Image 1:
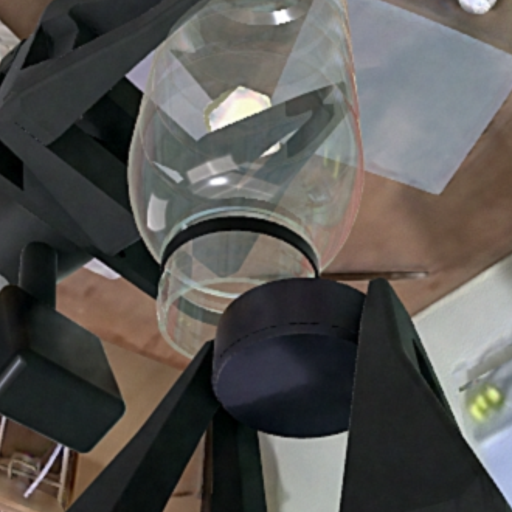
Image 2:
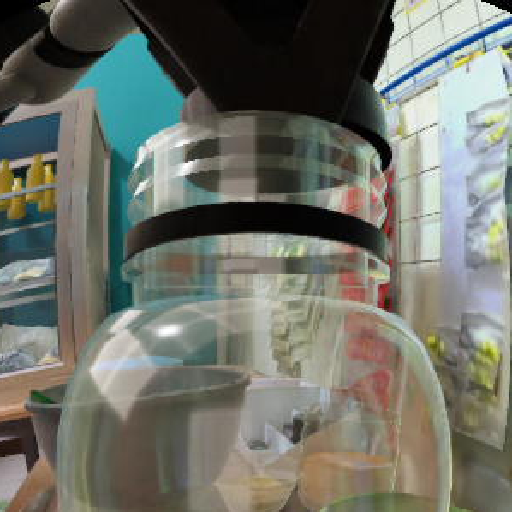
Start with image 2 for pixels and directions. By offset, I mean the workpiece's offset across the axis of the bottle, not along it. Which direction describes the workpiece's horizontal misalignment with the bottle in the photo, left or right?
Right

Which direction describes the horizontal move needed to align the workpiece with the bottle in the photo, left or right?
Left

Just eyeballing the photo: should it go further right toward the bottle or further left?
It should go further left.

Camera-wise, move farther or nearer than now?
Nearer

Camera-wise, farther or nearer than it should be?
Farther

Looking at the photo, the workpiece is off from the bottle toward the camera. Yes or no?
No

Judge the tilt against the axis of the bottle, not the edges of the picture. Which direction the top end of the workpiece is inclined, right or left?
It is inclined to the left.

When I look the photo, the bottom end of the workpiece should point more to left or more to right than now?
left

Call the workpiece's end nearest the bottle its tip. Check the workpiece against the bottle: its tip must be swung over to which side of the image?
Left

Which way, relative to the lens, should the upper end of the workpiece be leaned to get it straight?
Toward the lens
